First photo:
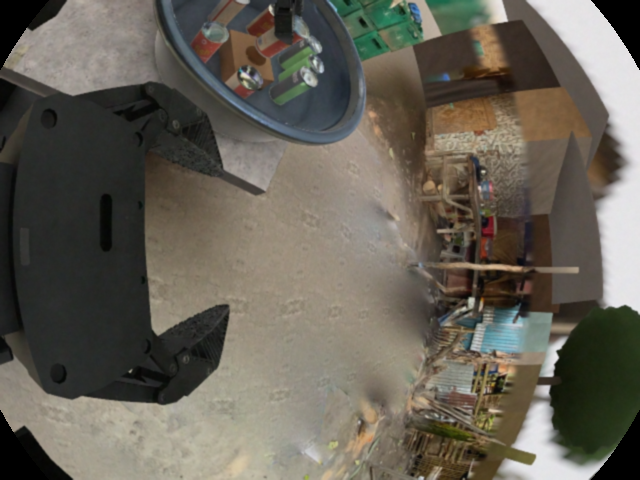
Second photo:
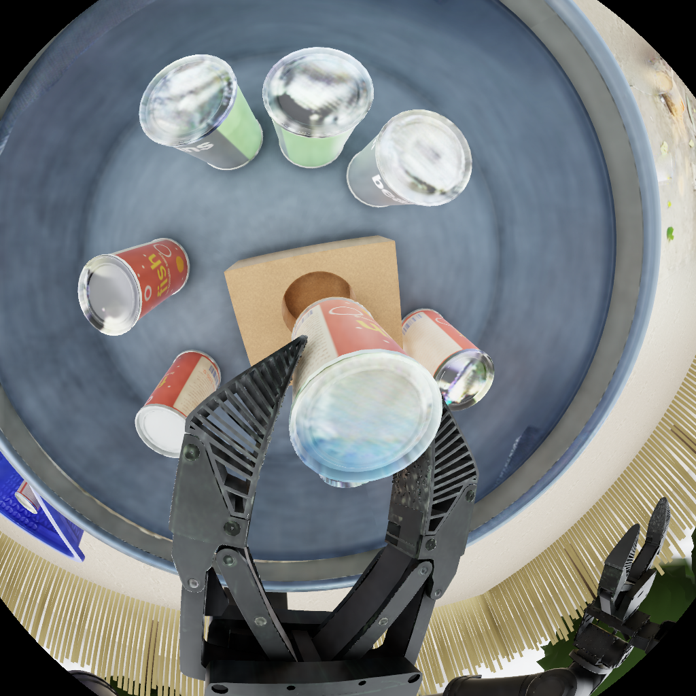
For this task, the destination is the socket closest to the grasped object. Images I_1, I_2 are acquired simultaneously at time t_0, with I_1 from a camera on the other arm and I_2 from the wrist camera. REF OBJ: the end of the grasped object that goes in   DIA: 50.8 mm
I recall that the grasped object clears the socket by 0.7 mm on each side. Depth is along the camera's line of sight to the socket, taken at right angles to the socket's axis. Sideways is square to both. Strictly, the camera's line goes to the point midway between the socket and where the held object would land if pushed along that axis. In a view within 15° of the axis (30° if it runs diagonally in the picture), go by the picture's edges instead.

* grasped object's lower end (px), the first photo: (264,47)
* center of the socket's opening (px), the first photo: (256,55)
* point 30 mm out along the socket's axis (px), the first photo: (265,47)
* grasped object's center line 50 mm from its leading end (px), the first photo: (284,35)
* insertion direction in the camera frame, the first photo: [-0.76, 0.04, 0.65]
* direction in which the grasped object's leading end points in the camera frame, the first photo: [-0.82, 0.03, 0.57]
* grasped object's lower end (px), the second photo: (335,339)
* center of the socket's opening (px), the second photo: (319,308)
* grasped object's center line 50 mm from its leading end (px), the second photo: (349,376)
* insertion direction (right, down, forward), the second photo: [-0.14, -0.44, 0.89]
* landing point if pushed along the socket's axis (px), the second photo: (329,318)
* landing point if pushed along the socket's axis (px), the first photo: (253,56)
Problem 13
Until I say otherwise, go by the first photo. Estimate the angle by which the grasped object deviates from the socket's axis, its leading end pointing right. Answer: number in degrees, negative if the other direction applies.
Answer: -5.3
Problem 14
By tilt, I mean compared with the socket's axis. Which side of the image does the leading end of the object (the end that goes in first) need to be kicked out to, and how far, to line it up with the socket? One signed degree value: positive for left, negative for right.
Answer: -5.3°
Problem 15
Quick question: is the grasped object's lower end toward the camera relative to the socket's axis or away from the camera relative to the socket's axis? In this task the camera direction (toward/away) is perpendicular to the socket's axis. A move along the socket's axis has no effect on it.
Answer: toward
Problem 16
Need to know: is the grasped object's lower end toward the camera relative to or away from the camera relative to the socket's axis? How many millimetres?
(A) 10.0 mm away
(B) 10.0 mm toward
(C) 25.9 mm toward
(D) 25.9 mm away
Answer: B
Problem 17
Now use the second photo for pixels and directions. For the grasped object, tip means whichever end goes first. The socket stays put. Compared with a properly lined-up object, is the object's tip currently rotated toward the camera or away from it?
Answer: The tip is rotated 5.3° away from the camera.
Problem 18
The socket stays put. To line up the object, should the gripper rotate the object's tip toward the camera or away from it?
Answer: Rotate the tip 5.3° toward the camera.
